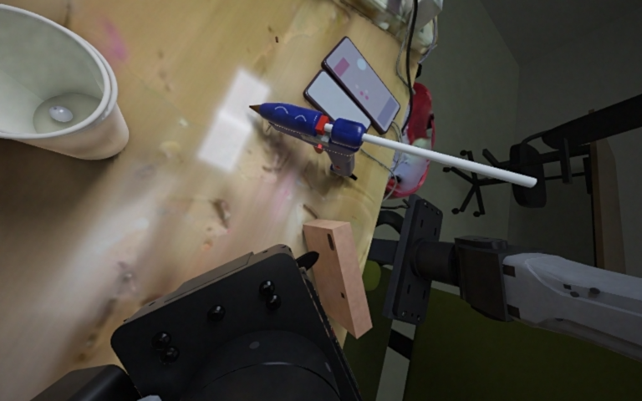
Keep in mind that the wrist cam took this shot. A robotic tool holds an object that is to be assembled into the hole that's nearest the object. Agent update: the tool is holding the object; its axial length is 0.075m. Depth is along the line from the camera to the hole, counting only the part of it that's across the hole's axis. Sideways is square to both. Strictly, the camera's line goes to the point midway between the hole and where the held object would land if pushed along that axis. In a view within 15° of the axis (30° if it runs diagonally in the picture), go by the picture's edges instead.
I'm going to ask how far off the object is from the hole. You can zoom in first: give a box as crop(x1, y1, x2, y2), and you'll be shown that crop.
crop(270, 190, 370, 290)
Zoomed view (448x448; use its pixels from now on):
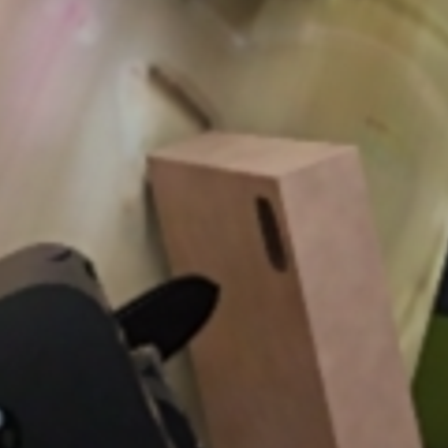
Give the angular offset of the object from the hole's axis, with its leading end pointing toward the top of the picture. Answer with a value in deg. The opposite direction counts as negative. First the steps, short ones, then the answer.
Leading end at (214, 285)
20 mm back along its center line: (141, 334)
If it were straight, that would be at (134, 320)
The difference has a component of 15.5 px toward the bottom of the picture
At about 4.88 px/mm, that's 15.5 / 4.88 = 3.2 mm
Its rear end leans asin(3.2 / 20) = 9° that way, so its leading end points toward the top of the picture
=> 9
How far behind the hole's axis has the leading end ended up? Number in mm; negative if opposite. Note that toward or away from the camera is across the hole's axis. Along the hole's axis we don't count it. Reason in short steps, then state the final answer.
Leading end at (214, 285), hole at (271, 234)
Gap along the axis ≈ 15.4 mm
Pushed straight in, it lands at (270, 261)
Its miss has a component of 11.0 px away from the viewer
Scale that way ≈ 2.07 px/mm
Offset = 11.0 / 2.07 = 5.3 mm
=> 5.3
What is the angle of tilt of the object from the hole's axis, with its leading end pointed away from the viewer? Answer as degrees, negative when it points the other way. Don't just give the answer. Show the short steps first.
If it were straight, the object would be seen about 66° from end-on
It's seen about 66° from end-on
Its rear end leans 66 - 66 = 0°
=> 0
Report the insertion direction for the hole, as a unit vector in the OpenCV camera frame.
[0.83, -0.24, 0.50]
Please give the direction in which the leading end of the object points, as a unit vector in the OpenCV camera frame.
[0.76, -0.37, 0.53]
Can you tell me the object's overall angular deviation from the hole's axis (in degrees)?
9°
